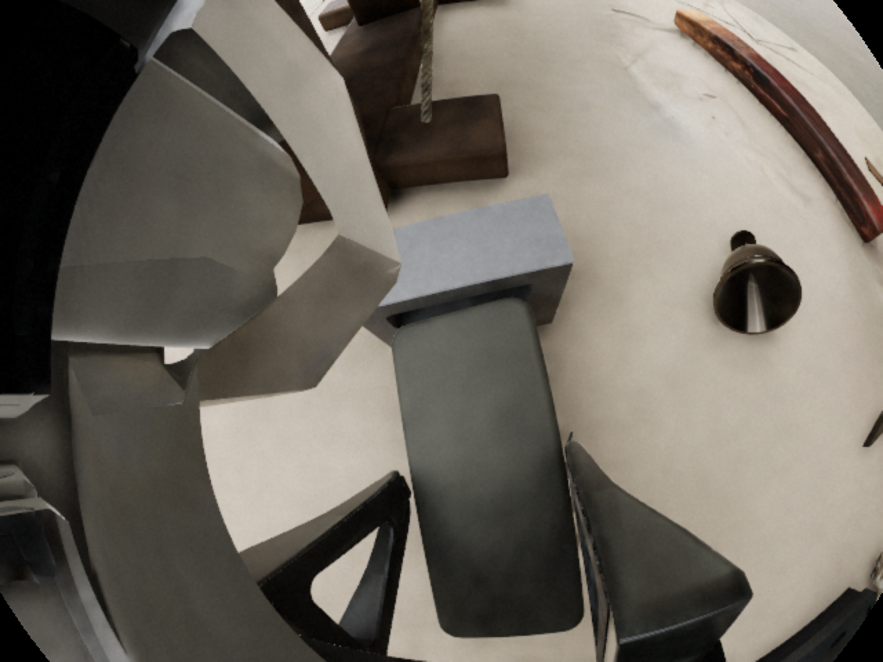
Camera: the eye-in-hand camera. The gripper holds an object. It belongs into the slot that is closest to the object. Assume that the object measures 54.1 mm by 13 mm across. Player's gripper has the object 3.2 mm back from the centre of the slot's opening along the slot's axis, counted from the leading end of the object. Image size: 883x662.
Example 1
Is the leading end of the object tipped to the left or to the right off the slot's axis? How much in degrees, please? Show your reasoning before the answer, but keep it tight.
Leading end at (458, 314)
50 mm back along its center line: (483, 448)
If it were straight, that would be at (483, 448)
The difference has a component of 0.9 px to the left
At about 2.88 px/mm, that's 0.9 / 2.88 = 0.3 mm
Its rear end leans asin(0.3 / 50) = 0° that way
Answer: 0°

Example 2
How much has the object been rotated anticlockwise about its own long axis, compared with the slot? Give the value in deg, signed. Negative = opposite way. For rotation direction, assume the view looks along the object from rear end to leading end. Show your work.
Across its leading end, its midline runs from (401, 329) to (519, 298)
Matched to the slot, that would run from (398, 327) to (520, 300)
So it's rolled about 8° anticlockwise
Answer: 8

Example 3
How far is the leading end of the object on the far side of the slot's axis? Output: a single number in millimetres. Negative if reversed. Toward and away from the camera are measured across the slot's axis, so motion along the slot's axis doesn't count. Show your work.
Leading end at (458, 314), slot at (461, 307)
Gap along the axis ≈ 3.2 mm
Pushed straight in, it lands at (456, 306)
Its miss has a component of 1.9 px nearer to the camera
Scale that way ≈ 0.95 px/mm
Offset = 1.9 / 0.95 = 2.0 mm
Answer: -2.0

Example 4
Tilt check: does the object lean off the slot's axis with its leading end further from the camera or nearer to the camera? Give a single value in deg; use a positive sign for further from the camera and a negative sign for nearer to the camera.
-1
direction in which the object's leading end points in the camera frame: [-0.16, -0.94, 0.29]
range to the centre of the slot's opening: 13.6 cm
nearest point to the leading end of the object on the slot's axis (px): (463, 315)
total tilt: 1°
